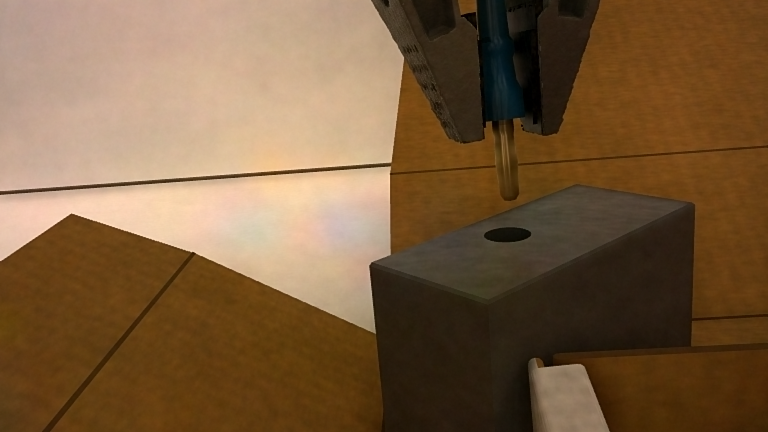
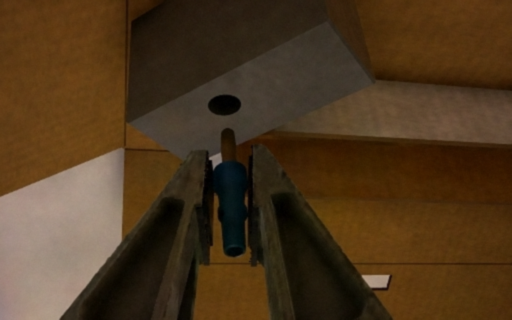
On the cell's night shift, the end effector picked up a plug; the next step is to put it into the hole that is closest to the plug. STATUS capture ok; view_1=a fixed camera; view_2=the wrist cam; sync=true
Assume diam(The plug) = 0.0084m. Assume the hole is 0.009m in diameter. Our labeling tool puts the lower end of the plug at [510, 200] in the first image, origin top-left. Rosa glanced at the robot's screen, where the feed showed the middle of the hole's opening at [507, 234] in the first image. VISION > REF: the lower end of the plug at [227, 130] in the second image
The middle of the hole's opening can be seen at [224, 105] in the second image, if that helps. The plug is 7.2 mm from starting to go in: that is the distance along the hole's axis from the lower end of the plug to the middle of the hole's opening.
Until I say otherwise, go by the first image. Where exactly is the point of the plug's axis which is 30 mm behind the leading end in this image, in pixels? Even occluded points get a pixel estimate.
[494, 38]
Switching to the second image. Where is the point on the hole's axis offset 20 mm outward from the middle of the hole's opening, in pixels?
[228, 166]
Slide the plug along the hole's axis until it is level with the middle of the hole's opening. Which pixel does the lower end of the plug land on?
[226, 109]
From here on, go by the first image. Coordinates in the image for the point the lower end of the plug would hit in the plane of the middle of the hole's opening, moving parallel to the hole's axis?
[511, 237]
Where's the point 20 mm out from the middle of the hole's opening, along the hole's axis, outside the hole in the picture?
[503, 132]
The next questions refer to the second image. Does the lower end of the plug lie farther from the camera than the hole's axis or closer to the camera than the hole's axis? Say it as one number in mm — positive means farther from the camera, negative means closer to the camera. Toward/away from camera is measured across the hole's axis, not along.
1.8
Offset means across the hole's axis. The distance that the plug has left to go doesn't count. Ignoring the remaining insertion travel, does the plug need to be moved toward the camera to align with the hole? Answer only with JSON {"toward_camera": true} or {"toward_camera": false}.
{"toward_camera": true}
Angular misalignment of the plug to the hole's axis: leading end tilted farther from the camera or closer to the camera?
Farther
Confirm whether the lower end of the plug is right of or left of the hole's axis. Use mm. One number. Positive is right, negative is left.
0.3
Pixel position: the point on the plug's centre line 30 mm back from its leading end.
[232, 219]
